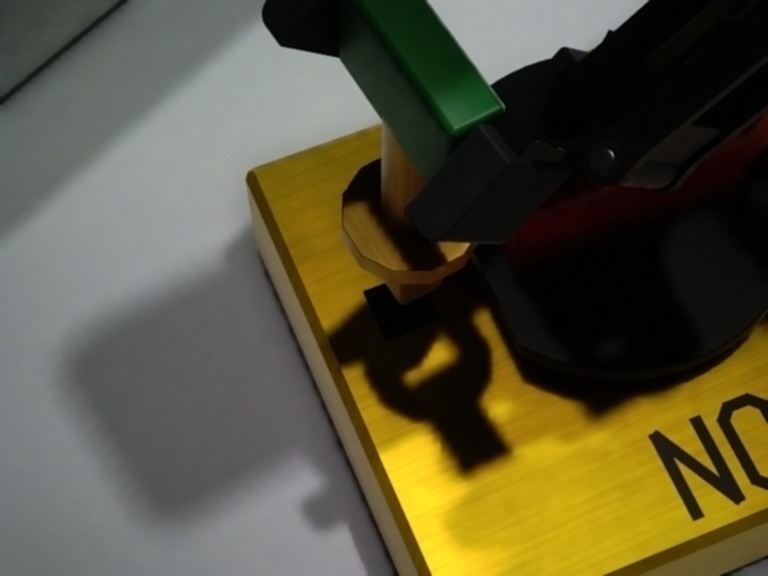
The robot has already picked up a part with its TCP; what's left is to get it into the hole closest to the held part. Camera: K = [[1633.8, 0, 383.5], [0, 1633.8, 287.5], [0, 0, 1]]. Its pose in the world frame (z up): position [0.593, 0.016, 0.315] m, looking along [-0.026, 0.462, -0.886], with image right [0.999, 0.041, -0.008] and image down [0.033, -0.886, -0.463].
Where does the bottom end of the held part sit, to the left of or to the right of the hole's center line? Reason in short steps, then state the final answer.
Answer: Bottom at (408, 283), hole at (402, 305)
Gap along the axis ≈ 14.9 mm
Pushed straight in, it lands at (408, 319)
Its miss has a component of 6.2 px right
Scale that way ≈ 5.14 px/mm
Offset = 6.2 / 5.14 = 1.2 mm
=> Right
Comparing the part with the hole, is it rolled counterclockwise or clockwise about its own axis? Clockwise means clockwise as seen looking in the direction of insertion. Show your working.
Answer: Across its bottom, its midline runs from (390, 293) to (427, 274)
Matched to the hole, that would run from (388, 290) to (428, 276)
So it's rolled about 8° counterclockwise
=> Counterclockwise
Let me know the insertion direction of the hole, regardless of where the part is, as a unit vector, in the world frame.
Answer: [0.00, 0.00, -1.00]
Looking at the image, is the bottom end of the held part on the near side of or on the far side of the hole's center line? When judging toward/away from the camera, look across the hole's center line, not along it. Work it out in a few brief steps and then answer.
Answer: Bottom at (408, 283), hole at (402, 305)
Gap along the axis ≈ 14.9 mm
Pushed straight in, it lands at (408, 319)
Its miss has a component of 13.6 px to the near side
Scale that way ≈ 4.59 px/mm
Offset = 13.6 / 4.59 = 3.0 mm
=> Near side
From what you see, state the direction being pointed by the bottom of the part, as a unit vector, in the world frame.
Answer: [-0.02, -0.01, -1.00]
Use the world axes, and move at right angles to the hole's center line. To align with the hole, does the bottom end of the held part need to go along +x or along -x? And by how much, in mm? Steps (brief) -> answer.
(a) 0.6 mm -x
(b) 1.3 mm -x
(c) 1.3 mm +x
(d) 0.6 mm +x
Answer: Move right ≈ -1.2 mm, along [1.00, 0.03, 0.00]
Move to the far side ≈ 3.0 mm, along [-0.03, 1.00, 0.00]
x: -1.2 × 1.0 + 3.0 × -0.03 = -1.3 mm
=> b
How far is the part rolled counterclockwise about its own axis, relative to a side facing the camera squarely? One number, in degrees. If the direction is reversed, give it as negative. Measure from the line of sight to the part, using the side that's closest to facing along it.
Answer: 33
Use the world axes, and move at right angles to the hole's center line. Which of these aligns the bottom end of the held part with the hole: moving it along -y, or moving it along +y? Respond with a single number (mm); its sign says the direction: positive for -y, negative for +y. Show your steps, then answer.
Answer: Move right ≈ -1.2 mm, along [1.00, 0.03, 0.00]
Move to the far side ≈ 3.0 mm, along [-0.03, 1.00, 0.00]
y: -1.2 × 0.03 + 3.0 × 1.0 = 3.0 mm
=> -3.0
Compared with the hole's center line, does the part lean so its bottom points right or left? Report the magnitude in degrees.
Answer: Left, 1°
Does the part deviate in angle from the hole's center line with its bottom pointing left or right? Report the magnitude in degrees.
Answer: Left, 1°
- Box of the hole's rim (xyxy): [366, 274, 437, 337]
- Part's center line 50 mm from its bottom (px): (415, 136)
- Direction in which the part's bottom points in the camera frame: [-0.01, 0.47, 0.88]
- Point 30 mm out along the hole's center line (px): (402, 229)
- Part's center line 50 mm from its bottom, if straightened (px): (410, 137)
